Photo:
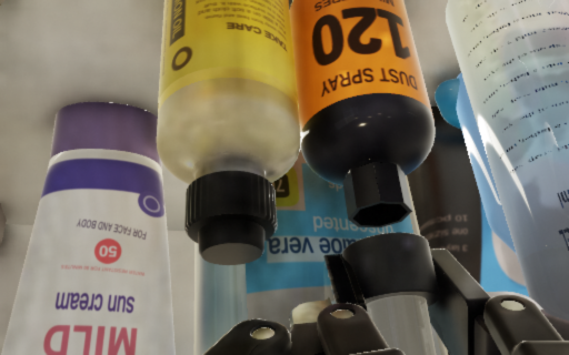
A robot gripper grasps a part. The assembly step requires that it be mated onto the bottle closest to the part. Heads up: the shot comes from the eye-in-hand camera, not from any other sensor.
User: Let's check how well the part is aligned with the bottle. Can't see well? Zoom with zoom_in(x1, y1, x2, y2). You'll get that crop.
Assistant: zoom_in(240, 75, 520, 355)
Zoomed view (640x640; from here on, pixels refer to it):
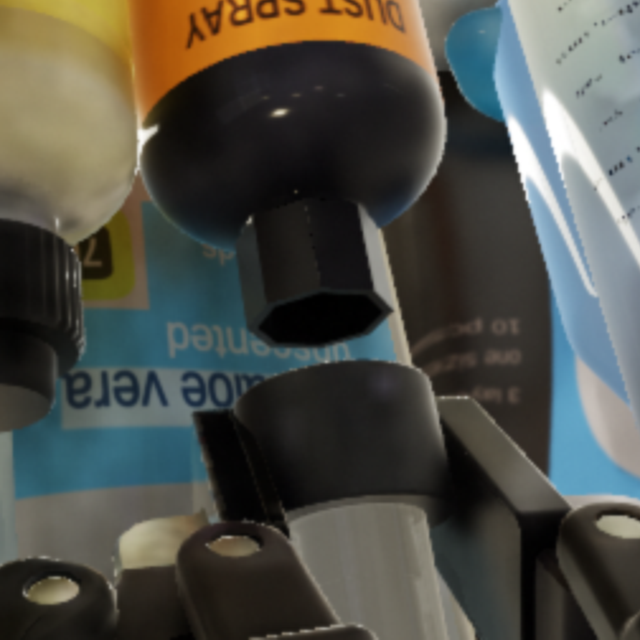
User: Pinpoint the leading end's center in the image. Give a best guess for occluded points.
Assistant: (330, 396)
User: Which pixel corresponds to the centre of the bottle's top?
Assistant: (320, 320)
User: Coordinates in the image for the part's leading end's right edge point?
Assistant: (429, 381)
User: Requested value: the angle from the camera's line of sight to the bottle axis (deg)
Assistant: 66°
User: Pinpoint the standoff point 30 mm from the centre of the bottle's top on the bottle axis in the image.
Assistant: (356, 527)
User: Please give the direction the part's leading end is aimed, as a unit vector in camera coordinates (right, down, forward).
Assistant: [-0.08, -0.87, 0.49]
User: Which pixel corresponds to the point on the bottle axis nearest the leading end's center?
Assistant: (336, 413)
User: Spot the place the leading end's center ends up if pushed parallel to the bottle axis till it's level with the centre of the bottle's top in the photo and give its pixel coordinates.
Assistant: (313, 300)
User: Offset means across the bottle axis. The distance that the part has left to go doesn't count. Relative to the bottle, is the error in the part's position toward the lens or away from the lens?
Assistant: Toward the lens
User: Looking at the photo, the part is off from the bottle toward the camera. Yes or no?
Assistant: Yes
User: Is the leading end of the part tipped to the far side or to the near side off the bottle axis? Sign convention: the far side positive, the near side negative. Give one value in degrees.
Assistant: 0
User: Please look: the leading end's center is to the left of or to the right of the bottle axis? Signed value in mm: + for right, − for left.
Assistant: -0.4
